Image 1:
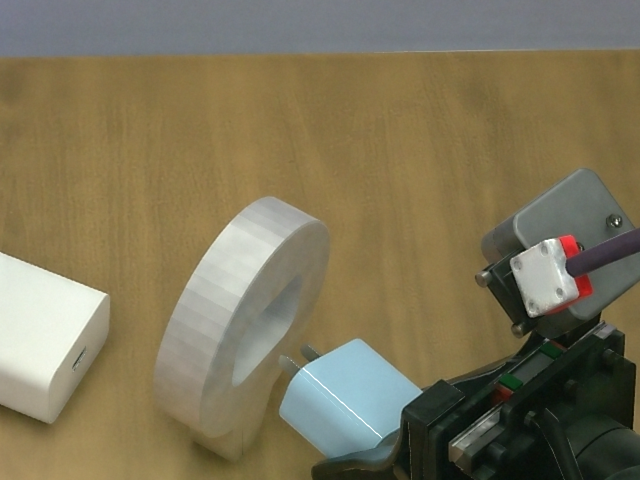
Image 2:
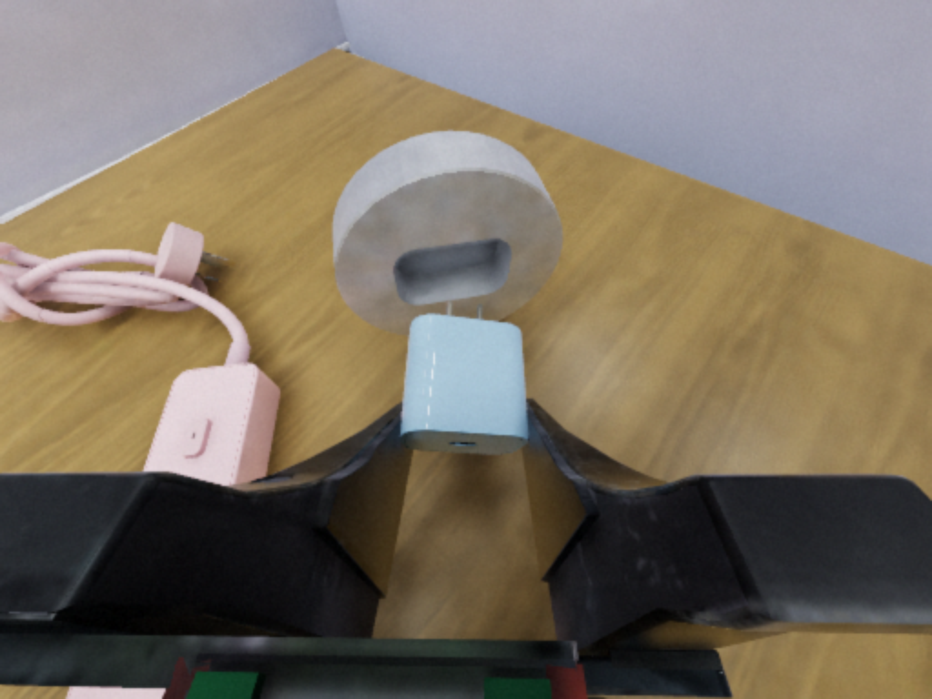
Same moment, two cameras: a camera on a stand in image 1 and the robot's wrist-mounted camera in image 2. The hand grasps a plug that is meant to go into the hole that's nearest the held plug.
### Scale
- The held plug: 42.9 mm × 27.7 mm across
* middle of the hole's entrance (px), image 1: (267, 330)
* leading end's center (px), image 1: (291, 351)
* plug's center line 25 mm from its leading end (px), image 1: (337, 391)
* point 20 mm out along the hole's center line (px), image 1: (312, 354)
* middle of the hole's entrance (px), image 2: (453, 274)
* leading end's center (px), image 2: (464, 303)
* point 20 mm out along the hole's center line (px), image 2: (464, 312)
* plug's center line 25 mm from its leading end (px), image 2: (464, 357)
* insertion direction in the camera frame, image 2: [-0.22, -0.84, 0.50]
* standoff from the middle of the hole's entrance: 10.2 mm
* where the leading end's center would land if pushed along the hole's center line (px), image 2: (459, 285)
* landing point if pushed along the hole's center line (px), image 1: (268, 339)

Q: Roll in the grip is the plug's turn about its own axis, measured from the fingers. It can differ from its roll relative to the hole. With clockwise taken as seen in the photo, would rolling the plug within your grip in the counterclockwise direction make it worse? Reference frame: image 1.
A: No

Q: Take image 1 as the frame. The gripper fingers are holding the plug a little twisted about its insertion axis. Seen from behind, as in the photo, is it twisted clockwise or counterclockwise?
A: Clockwise

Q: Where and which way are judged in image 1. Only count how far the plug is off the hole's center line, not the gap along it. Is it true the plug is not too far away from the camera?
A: No

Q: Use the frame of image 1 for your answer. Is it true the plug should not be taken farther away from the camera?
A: Yes

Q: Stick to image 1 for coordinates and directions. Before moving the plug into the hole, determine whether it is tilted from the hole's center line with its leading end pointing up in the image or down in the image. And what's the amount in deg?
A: up, 11.7 deg

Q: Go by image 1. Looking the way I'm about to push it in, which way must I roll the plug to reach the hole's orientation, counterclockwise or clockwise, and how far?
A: Counterclockwise, 10.2°.

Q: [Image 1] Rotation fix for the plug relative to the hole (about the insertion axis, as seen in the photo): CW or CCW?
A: CCW

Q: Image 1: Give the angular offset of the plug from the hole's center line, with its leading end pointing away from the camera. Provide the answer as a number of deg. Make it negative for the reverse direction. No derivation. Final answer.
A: 6.4

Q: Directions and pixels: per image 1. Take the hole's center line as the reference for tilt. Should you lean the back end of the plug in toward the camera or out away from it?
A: away

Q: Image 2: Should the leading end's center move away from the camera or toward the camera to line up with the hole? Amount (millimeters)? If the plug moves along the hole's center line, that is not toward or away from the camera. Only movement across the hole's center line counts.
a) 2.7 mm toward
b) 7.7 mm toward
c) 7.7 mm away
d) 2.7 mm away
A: b
